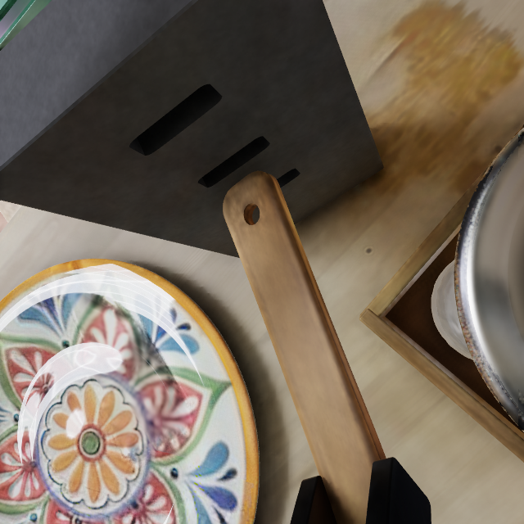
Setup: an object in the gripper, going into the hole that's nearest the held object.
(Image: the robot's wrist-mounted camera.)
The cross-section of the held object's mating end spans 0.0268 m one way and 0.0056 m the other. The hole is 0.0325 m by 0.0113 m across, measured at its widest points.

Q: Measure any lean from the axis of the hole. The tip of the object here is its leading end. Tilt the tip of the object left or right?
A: Left

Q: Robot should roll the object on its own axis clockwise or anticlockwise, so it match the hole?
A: clockwise

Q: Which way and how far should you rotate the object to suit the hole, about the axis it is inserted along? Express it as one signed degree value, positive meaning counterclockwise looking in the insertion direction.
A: -15.0°

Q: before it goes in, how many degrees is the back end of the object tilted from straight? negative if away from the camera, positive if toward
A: +3.2°

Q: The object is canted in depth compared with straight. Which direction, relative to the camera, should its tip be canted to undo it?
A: Toward the camera
